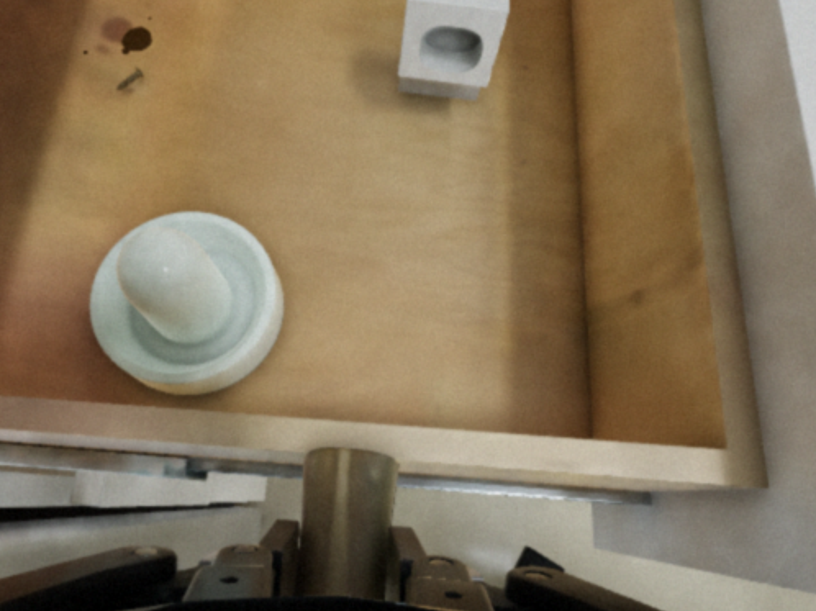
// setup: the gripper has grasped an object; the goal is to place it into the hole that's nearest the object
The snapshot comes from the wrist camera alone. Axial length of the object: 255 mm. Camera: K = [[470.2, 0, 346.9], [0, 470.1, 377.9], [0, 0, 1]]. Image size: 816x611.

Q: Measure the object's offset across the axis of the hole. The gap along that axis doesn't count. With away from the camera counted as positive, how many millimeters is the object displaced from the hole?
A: 14.2 mm
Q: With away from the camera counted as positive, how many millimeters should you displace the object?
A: -14.2 mm
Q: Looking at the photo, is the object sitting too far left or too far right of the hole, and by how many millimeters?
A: Too far left, 16.5 mm
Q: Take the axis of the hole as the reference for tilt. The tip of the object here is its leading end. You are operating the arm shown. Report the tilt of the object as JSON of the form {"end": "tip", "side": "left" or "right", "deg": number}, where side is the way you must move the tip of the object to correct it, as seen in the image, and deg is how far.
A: {"end": "tip", "side": "right", "deg": 4.4}
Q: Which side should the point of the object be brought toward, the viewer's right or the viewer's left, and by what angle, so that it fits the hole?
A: The viewer's right, 4.4°
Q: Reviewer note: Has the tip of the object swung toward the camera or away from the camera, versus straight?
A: The tip has swung 13.1° away from the camera.
